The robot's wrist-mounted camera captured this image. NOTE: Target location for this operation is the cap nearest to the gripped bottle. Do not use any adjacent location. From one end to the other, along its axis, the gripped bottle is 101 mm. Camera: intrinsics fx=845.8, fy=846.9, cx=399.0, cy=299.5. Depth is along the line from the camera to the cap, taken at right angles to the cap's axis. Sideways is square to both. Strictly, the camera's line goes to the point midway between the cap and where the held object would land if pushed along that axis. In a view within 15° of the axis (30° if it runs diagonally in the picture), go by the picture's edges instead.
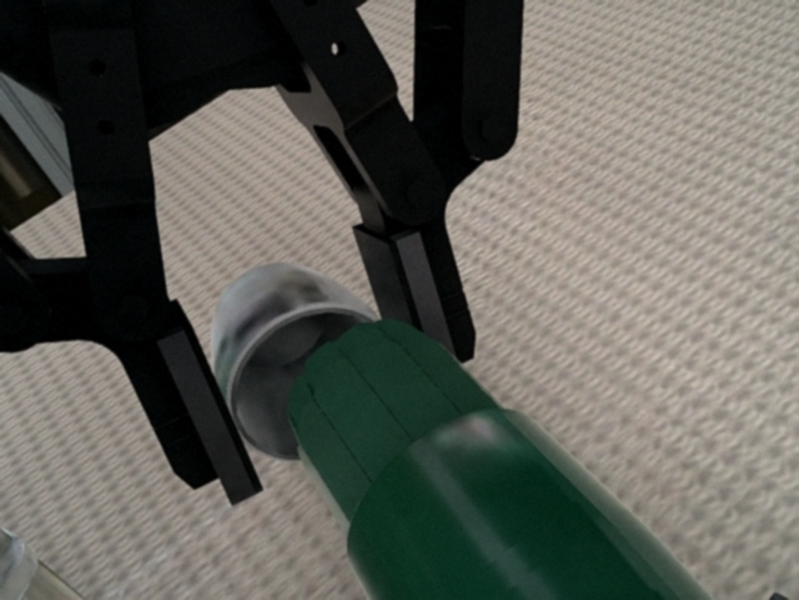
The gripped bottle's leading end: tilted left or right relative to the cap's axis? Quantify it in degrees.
1° left
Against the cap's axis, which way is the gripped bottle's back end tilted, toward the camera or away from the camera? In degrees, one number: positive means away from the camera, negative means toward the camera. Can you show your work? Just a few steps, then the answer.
Leading end at (361, 386)
50 mm back along its center line: (519, 590)
If it were straight, that would be at (495, 569)
The difference has a component of 36.2 px away from the camera
At about 4.49 px/mm, that's 36.2 / 4.49 = 8.1 mm
Its back end leans asin(8.1 / 50) = 9° that way, so its leading end points toward the camera
=> 9
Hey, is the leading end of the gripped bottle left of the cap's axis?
No
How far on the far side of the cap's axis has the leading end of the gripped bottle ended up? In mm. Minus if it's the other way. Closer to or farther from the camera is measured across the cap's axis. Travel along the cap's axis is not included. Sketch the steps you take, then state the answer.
Leading end at (361, 386), cap at (317, 386)
Gap along the axis ≈ 20.9 mm
Pushed straight in, it lands at (323, 334)
Its miss has a component of 38.6 px toward the camera
Scale that way ≈ 3.94 px/mm
Offset = 38.6 / 3.94 = 9.8 mm
=> -9.8
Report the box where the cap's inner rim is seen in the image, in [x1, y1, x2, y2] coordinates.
[236, 313, 392, 455]
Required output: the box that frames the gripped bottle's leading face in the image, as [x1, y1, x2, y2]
[284, 318, 431, 449]
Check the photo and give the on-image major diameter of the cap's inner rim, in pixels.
165
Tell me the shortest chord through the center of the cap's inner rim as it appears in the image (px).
131
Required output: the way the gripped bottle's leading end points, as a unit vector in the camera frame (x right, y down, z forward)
[-0.48, -0.51, 0.71]
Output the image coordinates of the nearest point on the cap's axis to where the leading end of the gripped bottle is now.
(352, 441)
